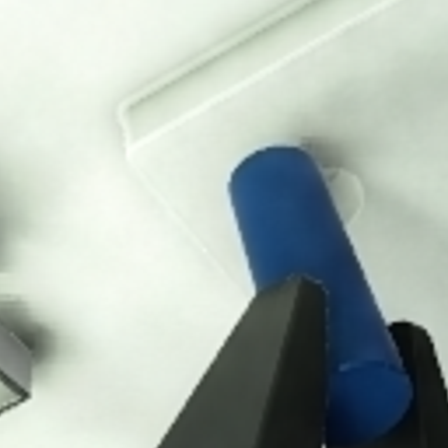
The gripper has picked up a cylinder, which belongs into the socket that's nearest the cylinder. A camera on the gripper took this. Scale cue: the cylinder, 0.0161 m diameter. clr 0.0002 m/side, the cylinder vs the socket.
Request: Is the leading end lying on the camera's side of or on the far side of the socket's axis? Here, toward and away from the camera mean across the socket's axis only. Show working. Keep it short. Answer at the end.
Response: Leading end at [274, 182], socket at [318, 203]
Gap along the axis ≈ 8.8 mm
Pushed straight in, it lands at [265, 153]
Its miss has a component of 63.9 px towards the camera
Scale that way ≈ 4.25 px/mm
Offset = 63.9 / 4.25 = 15.0 mm
Answer: camera's side

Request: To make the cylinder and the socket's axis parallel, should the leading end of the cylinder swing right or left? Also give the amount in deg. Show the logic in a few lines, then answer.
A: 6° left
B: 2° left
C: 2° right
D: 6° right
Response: Leading end at [274, 182]
30 mm back along its center line: [317, 304]
If it were straight, that would be at [311, 307]
The difference has a component of 6.5 px right
At about 6.91 px/mm, that's 6.5 / 6.91 = 0.9 mm
Its back end leans asin(0.9 / 30) = 2° that way, so its leading end points left
Answer: C
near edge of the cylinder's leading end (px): [261, 146]
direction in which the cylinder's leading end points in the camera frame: [-0.20, -0.55, 0.81]
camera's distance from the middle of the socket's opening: 17.5 cm
